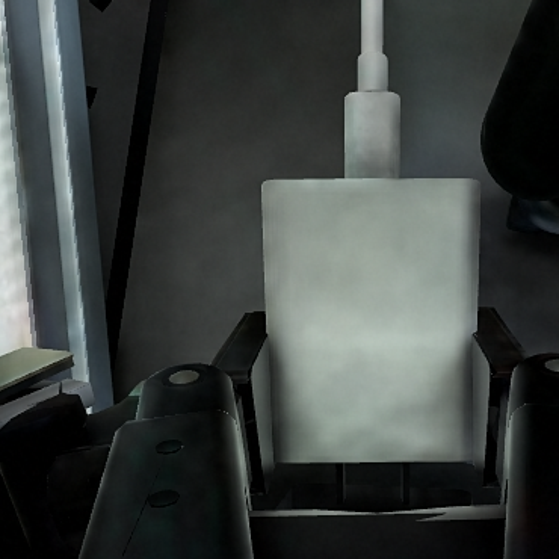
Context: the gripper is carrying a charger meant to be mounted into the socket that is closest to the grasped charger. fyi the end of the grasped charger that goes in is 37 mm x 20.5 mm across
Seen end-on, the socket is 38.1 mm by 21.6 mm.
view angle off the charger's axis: 78.8 deg

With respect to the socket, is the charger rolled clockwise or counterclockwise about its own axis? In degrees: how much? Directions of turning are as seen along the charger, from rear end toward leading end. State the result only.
counterclockwise, 7.8 deg

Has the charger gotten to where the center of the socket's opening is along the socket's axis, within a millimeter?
yes
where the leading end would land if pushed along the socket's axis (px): (373, 506)
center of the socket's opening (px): (374, 506)
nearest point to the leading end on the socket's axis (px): (374, 501)

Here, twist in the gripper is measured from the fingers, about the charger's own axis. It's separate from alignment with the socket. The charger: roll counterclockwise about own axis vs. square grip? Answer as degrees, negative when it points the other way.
-0.7

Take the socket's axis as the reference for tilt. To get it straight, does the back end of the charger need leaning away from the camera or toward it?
Toward the camera

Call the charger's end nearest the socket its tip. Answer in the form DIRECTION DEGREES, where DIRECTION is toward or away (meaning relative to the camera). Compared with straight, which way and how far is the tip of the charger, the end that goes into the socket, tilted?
toward 11.9
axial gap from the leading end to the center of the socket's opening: 1 mm
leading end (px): (373, 501)
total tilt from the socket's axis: 11.9 deg
